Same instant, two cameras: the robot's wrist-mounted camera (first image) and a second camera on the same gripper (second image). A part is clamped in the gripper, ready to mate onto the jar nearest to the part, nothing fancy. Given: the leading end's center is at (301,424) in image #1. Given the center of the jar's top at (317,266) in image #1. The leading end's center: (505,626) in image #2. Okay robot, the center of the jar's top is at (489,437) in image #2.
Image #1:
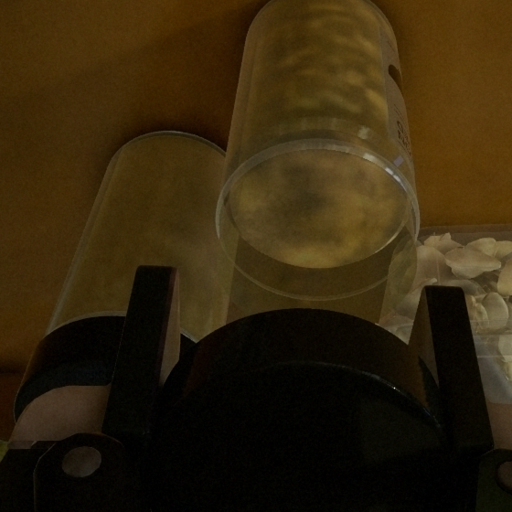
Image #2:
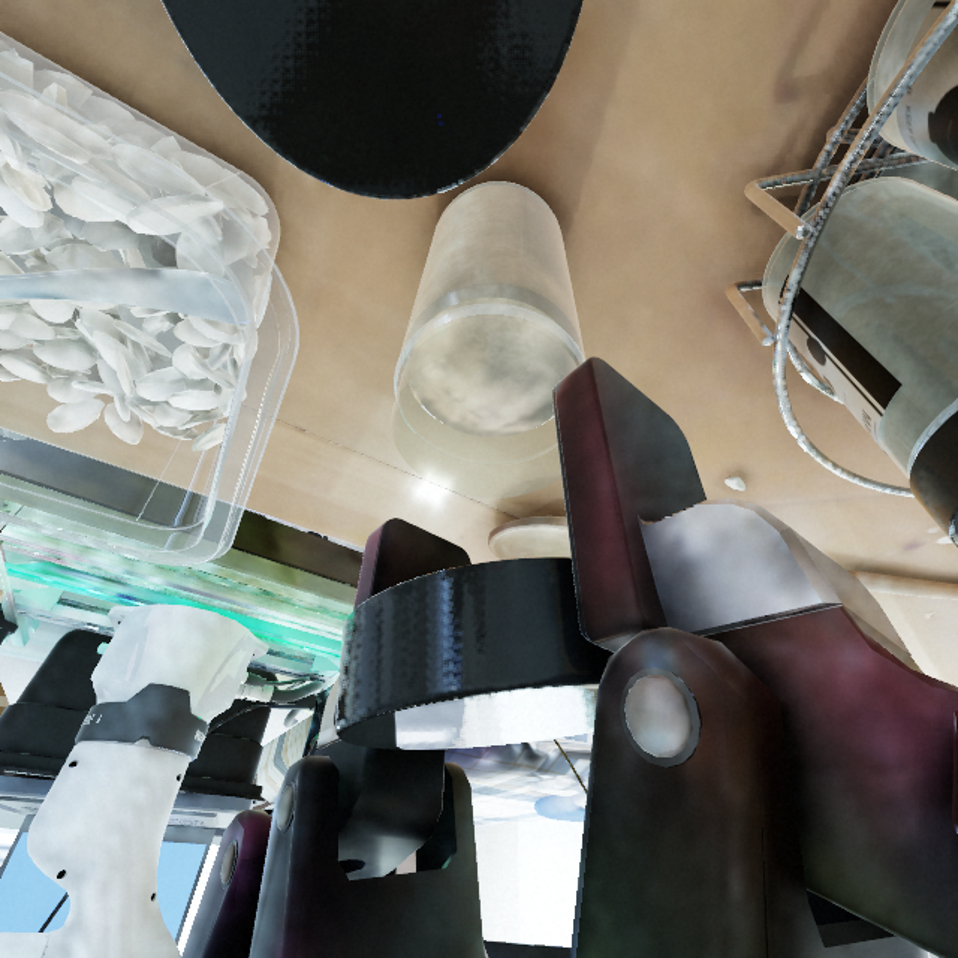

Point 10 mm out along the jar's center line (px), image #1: (316,303)
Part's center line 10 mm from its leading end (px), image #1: (299,472)
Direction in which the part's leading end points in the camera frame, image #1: [-0.05, -0.43, 0.90]
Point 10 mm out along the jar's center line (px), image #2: (487,473)
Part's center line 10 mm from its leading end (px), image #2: (514,703)
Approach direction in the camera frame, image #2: [0.04, -0.74, 0.67]
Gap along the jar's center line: 39 mm
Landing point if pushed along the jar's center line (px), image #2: (505,438)
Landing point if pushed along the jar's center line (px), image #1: (309,255)
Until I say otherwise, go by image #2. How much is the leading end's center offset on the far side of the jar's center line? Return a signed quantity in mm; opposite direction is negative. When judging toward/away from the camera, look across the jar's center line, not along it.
0
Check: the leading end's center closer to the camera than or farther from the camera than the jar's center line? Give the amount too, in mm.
0 mm
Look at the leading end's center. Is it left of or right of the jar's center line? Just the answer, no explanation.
Right
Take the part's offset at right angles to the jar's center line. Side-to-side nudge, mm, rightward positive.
-3 mm
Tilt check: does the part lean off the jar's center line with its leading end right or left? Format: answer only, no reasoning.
Left
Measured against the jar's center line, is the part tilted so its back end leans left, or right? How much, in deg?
7° right
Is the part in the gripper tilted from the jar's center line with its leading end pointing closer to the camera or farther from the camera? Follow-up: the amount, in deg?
7° closer
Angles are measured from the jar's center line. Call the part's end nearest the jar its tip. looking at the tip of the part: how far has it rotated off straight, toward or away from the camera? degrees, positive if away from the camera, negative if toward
-7°
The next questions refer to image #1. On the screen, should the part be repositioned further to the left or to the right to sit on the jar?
It should be repositioned further to the right.
